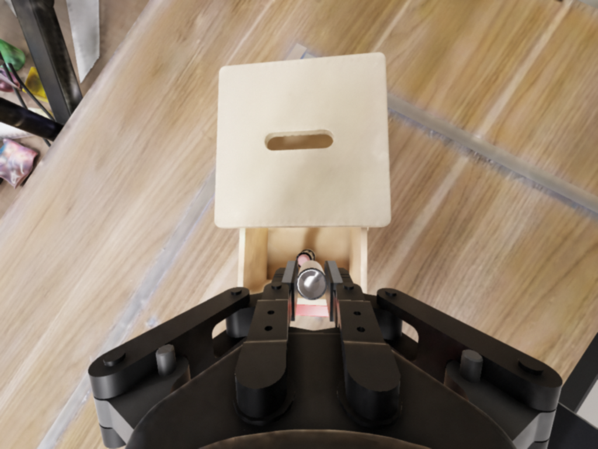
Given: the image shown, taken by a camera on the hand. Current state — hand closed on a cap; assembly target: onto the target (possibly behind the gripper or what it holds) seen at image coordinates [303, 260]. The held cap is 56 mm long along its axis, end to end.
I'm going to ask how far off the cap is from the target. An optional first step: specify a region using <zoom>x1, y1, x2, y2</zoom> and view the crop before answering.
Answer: <zoom>240, 230, 340, 330</zoom>
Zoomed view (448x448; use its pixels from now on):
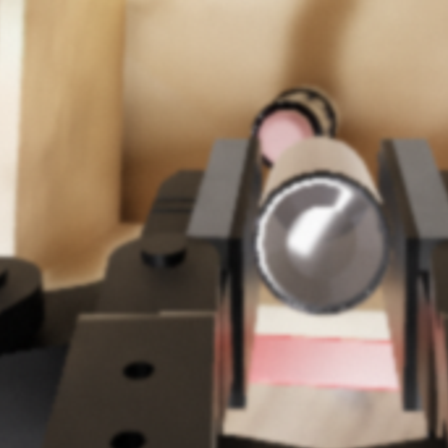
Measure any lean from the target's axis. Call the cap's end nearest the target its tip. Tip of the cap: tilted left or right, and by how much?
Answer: Left by 4°
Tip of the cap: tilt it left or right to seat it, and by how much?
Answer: Right by 4°
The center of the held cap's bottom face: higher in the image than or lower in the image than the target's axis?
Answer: lower
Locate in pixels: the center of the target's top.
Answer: (283, 139)
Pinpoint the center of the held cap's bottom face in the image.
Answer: (319, 189)
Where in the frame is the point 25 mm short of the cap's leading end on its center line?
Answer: (320, 208)
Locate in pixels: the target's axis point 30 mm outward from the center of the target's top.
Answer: (268, 150)
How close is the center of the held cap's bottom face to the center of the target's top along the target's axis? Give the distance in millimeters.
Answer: Unclear from nearly end-on: probably 23 to 46 mm. A side view would help.
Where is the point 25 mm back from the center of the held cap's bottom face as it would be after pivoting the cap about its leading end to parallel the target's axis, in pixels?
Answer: (309, 207)
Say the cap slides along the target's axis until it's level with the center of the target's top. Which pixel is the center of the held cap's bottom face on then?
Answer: (328, 171)
